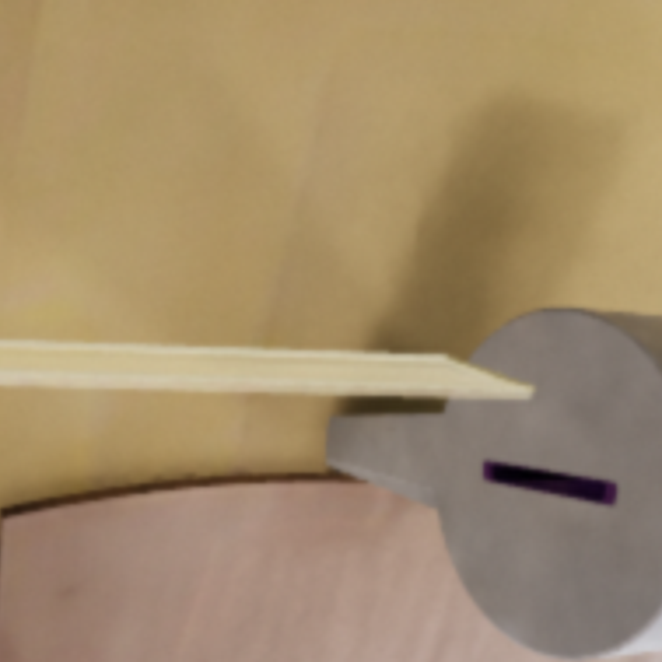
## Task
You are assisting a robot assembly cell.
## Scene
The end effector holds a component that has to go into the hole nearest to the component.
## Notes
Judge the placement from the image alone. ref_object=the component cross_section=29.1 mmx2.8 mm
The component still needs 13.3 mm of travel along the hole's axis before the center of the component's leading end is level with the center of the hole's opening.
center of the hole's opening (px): (544, 481)
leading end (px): (493, 376)
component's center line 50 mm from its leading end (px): (242, 368)
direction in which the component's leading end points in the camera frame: [0.96, 0.02, 0.28]
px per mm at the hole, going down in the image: 5.1
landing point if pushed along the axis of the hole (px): (545, 378)
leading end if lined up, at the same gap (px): (492, 482)
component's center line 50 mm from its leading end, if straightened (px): (264, 365)

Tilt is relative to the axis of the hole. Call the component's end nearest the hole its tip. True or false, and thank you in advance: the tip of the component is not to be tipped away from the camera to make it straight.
False

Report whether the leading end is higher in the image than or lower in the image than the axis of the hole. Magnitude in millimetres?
higher, 20.2 mm

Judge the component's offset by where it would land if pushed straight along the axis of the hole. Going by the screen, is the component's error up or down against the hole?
The error is up on the screen.

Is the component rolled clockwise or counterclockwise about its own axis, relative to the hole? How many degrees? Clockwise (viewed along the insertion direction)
clockwise, 10°

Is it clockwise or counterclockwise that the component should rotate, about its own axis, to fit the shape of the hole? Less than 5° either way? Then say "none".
counterclockwise

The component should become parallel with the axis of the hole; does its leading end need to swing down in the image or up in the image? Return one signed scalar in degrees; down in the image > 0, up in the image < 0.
0
